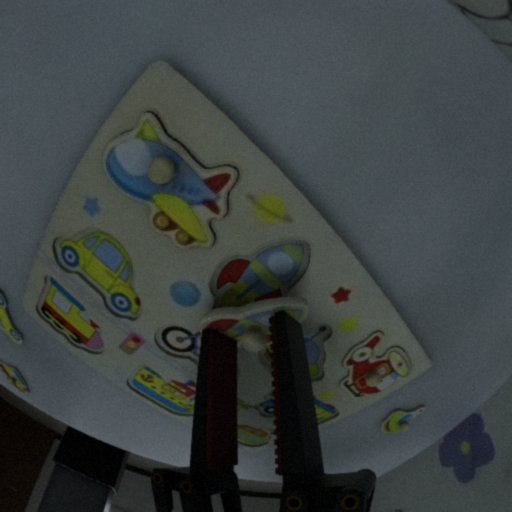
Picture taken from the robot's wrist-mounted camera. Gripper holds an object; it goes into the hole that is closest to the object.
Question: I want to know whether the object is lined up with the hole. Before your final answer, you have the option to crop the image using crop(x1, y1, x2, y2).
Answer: crop(150, 170, 390, 410)
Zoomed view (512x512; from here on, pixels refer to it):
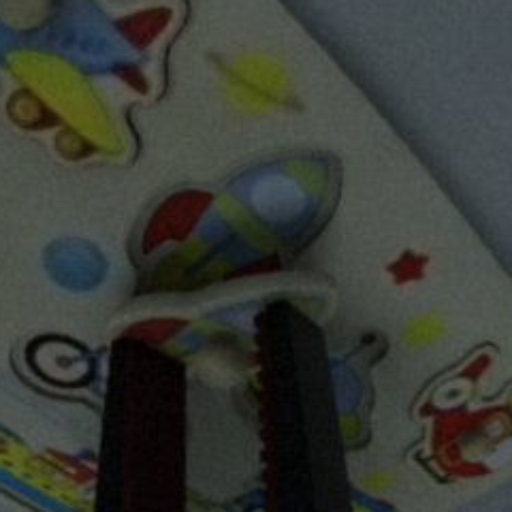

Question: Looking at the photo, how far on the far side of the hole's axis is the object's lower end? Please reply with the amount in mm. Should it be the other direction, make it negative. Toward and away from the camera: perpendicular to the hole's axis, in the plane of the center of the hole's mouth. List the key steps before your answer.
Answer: Leading end at [213, 325], hole at [230, 243]
Gap along the axis ≈ 20.0 mm
Pushed straight in, it lands at [216, 279]
Its miss has a component of 36.2 px to the far side
Scale that way ≈ 3.03 px/mm
Offset = 36.2 / 3.03 = 11.9 mm
So: 11.9

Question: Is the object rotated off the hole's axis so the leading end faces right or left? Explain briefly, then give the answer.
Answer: Leading end at [213, 325]
10 mm back along its center line: [213, 363]
If it were straight, that would be at [212, 353]
The difference has a component of 1.3 px right
At about 4.2 px/mm, that's 1.3 / 4.2 = 0.3 mm
Its back end leans asin(0.3 / 10) = 2° that way, so its leading end points left
So: Left

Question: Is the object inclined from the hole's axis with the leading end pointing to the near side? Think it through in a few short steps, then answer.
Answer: Leading end at [213, 325]
10 mm back along its center line: [213, 363]
If it were straight, that would be at [212, 353]
The difference has a component of 12.4 px to the far side
At about 2.98 px/mm, that's 12.4 / 2.98 = 4.2 mm
Its back end leans asin(4.2 / 10) = 25° that way, so its leading end points to the near side
So: Yes
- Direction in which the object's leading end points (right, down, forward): [0.00, -0.78, 0.63]
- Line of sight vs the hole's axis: 32 deg
